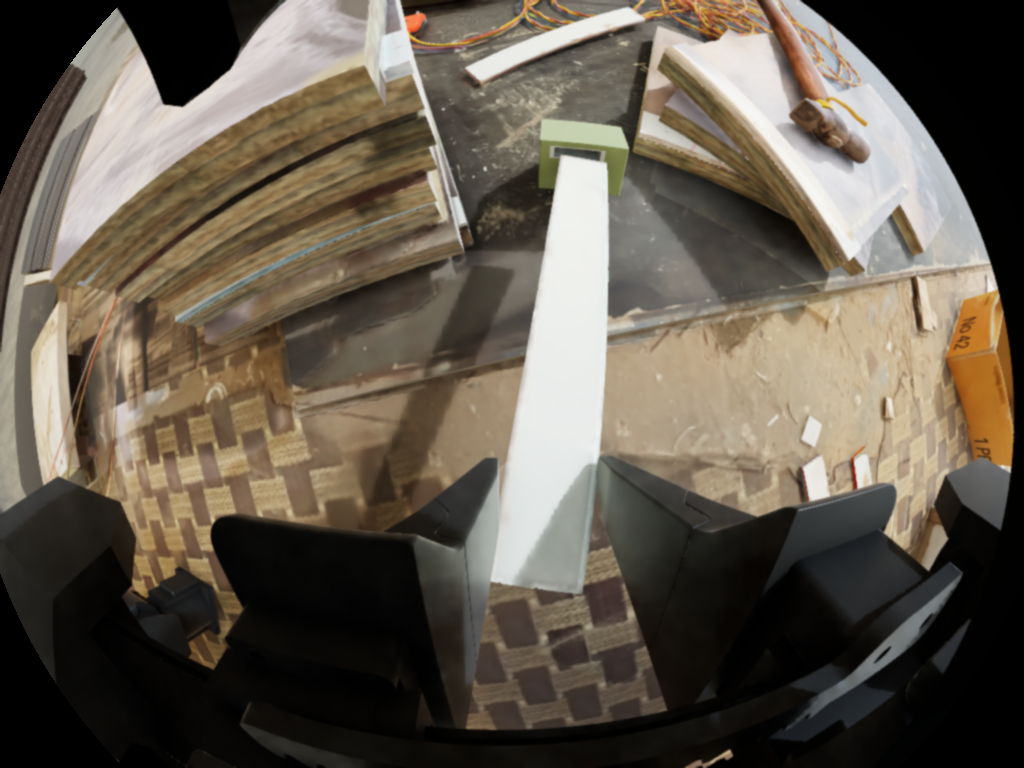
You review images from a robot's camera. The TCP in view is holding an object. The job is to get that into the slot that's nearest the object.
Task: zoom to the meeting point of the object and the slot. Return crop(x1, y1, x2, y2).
crop(490, 140, 640, 290)
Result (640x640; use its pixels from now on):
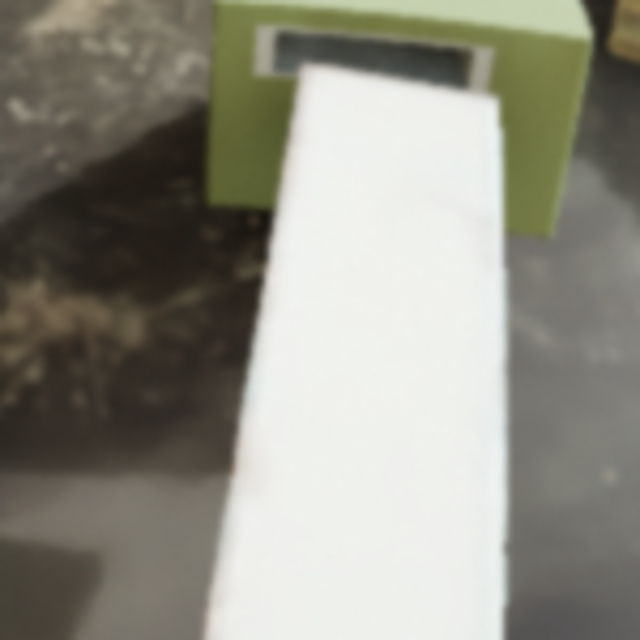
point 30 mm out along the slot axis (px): x=383, y=155
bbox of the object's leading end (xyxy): [297, 61, 498, 132]

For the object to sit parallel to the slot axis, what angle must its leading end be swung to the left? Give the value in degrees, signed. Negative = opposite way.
5

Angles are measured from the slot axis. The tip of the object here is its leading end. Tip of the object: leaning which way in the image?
Right
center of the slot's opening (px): x=373, y=59
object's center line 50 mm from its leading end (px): x=383, y=290
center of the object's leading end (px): x=397, y=96
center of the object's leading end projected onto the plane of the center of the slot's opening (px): x=393, y=61
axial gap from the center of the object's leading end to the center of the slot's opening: 12 mm

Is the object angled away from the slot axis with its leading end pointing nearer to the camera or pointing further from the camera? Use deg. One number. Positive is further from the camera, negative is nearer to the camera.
0

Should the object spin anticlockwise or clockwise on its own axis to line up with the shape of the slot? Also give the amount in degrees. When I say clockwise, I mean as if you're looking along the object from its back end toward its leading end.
anticlockwise, 3 degrees

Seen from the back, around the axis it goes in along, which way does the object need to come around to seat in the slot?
Counterclockwise
